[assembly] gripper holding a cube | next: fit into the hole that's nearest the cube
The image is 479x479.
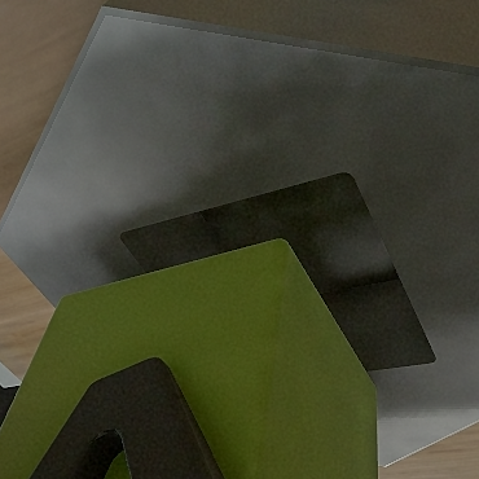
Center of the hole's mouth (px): (280, 299)
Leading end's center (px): (226, 342)
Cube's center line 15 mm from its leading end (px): (216, 397)
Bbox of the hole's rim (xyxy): [116, 170, 438, 388]
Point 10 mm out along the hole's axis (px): (271, 331)
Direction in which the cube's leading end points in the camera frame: [0.09, -0.69, 0.72]
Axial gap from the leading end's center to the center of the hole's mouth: 7 mm
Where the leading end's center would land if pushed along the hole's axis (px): (234, 320)
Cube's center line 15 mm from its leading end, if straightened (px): (208, 394)
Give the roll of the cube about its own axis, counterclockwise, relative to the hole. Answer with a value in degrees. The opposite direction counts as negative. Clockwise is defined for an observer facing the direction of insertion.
-1
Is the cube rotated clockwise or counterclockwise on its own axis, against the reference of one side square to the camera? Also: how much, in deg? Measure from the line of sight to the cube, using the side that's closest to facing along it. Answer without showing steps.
35° counterclockwise
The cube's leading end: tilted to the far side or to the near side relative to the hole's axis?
Near side
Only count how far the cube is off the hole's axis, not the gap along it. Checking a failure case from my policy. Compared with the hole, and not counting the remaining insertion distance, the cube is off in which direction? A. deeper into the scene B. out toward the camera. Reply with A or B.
A
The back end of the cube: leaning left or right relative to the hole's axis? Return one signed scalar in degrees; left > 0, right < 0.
-7
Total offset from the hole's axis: 15 mm
